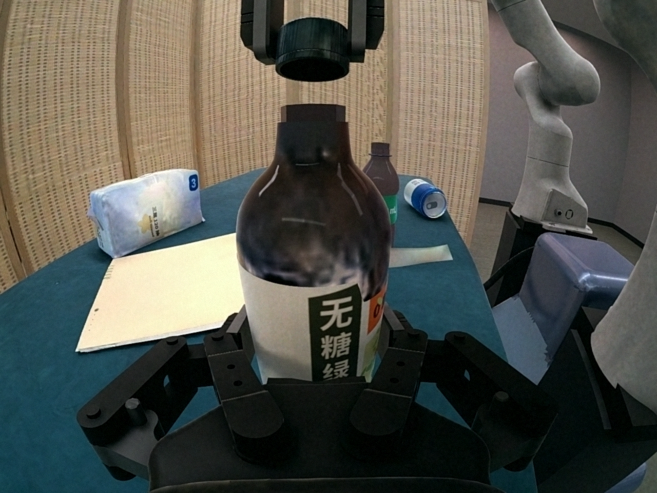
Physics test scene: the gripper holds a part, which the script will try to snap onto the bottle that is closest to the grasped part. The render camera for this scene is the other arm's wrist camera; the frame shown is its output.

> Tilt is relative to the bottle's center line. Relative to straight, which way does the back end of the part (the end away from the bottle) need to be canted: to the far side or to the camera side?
Camera side
